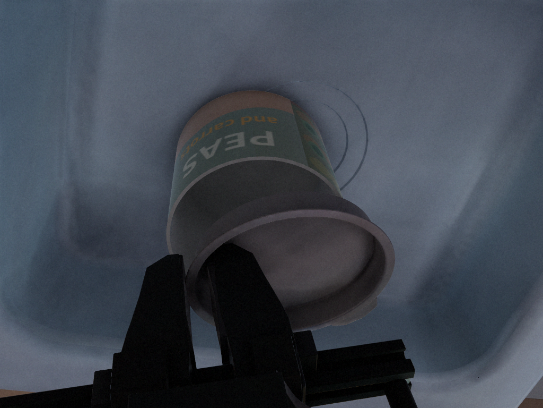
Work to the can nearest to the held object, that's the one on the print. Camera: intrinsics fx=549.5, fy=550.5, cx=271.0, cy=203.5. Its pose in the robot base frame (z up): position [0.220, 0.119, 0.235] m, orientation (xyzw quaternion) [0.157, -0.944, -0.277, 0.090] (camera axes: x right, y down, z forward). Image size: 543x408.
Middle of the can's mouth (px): [258, 237]
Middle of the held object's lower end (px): [286, 255]
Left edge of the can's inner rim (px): [170, 249]
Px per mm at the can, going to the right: 2.9
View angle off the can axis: 37°
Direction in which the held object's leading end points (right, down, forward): [-0.15, -0.72, 0.67]
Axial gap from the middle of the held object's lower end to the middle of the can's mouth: 11.6 mm
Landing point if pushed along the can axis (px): [282, 234]
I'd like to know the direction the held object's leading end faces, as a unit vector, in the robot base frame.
[0.15, -0.19, -0.97]
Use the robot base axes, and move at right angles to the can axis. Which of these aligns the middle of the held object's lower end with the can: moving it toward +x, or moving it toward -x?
+x
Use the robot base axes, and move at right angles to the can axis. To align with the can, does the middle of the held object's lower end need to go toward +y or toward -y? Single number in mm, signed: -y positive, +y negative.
-3.5
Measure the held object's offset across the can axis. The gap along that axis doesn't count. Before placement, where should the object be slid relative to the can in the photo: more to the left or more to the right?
It should be slid more to the left.
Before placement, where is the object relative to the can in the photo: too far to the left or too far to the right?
It's too far to the right.
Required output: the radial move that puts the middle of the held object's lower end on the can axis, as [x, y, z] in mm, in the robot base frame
[7.5, 3.5, 0.0]
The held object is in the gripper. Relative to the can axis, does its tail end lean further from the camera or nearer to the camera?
Further
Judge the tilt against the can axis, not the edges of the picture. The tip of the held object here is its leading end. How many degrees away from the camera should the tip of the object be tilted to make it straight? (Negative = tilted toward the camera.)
14°
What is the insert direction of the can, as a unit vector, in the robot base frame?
[0.00, 0.00, -1.00]
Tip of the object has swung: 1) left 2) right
1
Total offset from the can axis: 8.2 mm
